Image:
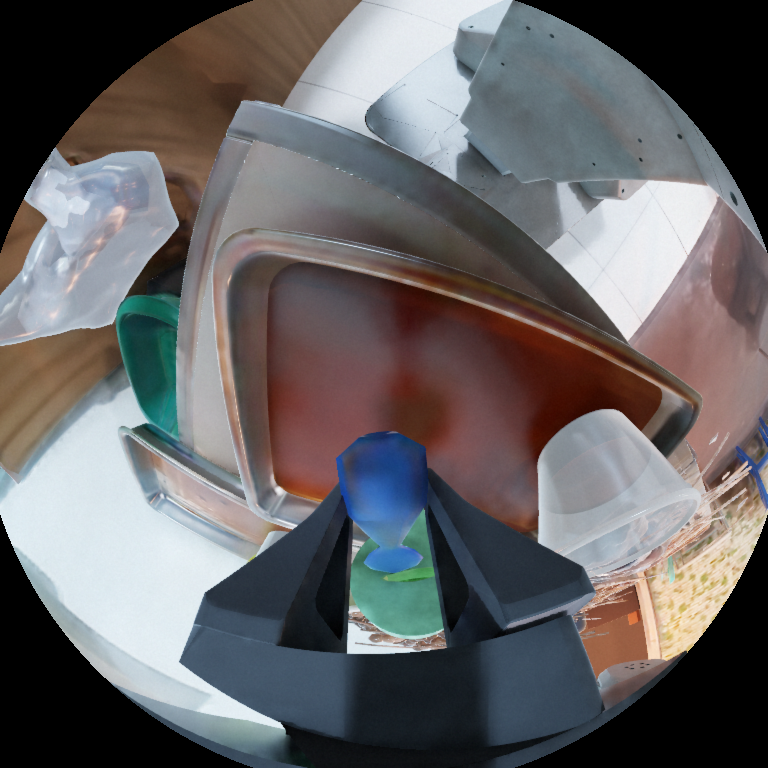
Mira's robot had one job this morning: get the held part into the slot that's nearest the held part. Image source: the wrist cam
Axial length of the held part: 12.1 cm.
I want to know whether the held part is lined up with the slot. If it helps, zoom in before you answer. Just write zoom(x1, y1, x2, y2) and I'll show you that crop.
zoom(300, 460, 490, 650)
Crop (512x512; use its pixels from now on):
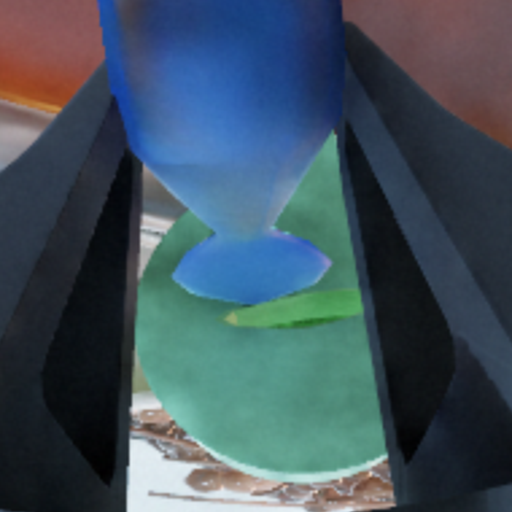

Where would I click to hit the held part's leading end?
[255, 298]

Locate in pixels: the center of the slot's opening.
[307, 310]

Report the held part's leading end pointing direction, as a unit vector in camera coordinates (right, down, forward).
[0.06, 0.82, 0.57]

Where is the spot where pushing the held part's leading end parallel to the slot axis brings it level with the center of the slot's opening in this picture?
[255, 299]

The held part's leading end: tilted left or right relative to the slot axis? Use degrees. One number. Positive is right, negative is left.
0

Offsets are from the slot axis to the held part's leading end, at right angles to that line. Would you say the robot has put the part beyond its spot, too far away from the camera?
Yes

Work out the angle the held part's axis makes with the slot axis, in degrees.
0°
